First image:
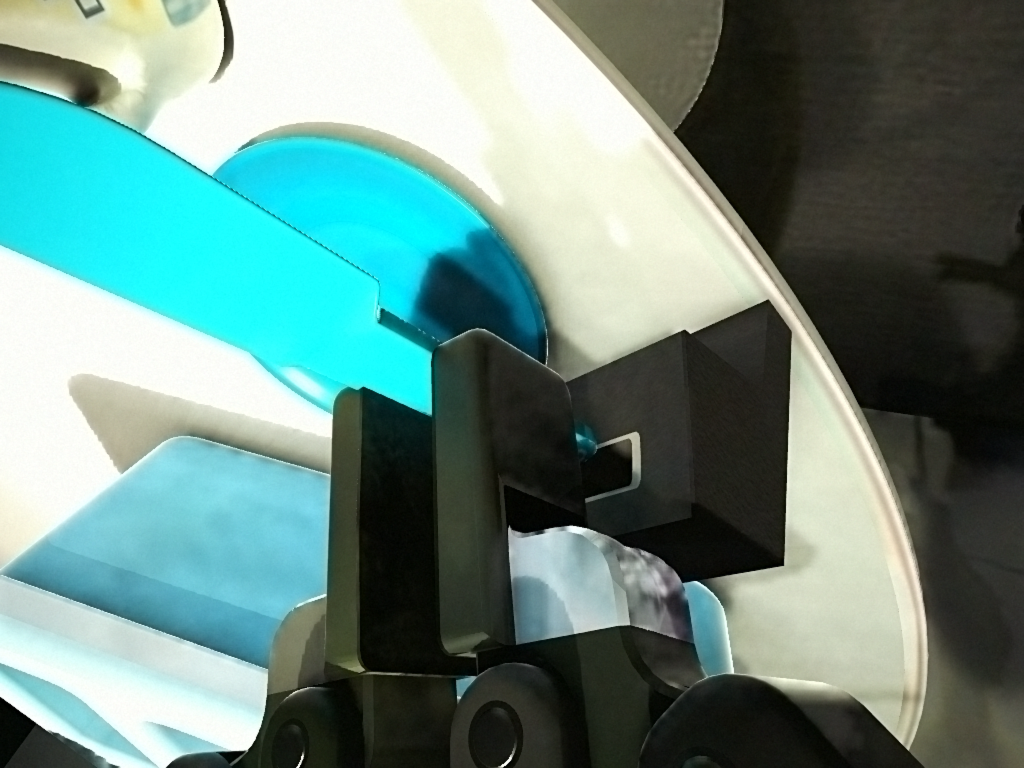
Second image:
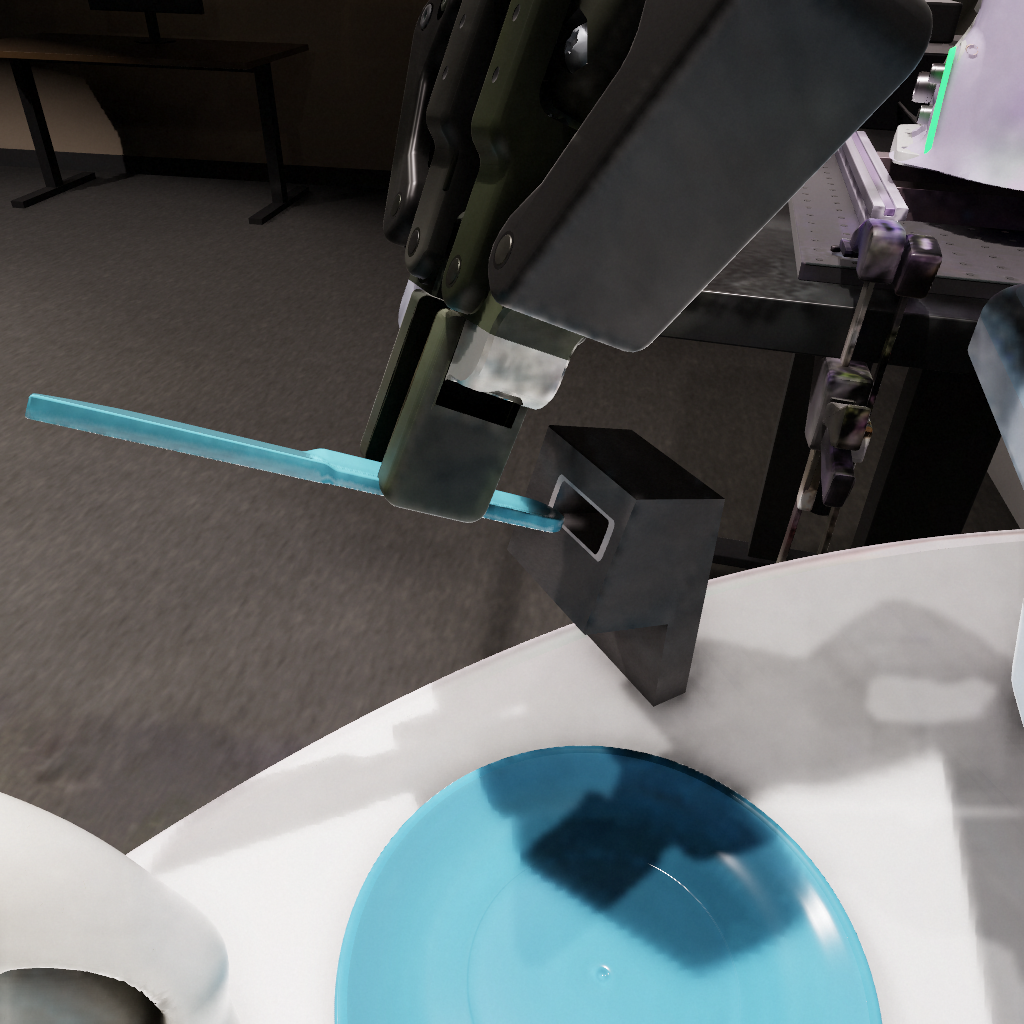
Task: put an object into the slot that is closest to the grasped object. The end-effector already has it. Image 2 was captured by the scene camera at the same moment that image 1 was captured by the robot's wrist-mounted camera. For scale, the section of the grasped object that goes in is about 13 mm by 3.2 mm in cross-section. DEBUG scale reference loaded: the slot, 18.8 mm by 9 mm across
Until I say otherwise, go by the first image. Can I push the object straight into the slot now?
Not yet. Tilt the object's tail end 13° to the far side, pivoting on its leading end. Roll it 7° clockwise, as seen from its tail end. Then guide it straight in.
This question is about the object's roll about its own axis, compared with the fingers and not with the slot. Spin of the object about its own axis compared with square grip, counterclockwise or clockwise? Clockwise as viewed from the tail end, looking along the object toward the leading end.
counterclockwise
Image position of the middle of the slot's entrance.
[590, 473]
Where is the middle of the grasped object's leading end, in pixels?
[578, 457]
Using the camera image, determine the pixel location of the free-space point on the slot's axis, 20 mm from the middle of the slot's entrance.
[509, 432]
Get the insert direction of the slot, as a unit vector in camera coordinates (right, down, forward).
[0.72, 0.41, 0.56]
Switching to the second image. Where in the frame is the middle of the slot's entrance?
[579, 516]
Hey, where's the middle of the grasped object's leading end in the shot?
[559, 519]
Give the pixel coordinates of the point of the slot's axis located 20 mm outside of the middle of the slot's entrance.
[506, 518]
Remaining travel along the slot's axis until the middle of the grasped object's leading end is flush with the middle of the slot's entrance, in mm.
4.5 mm
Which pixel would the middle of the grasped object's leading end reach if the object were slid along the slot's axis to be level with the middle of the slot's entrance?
[574, 519]
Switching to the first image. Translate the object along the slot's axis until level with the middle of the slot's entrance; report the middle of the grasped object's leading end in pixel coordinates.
[594, 466]
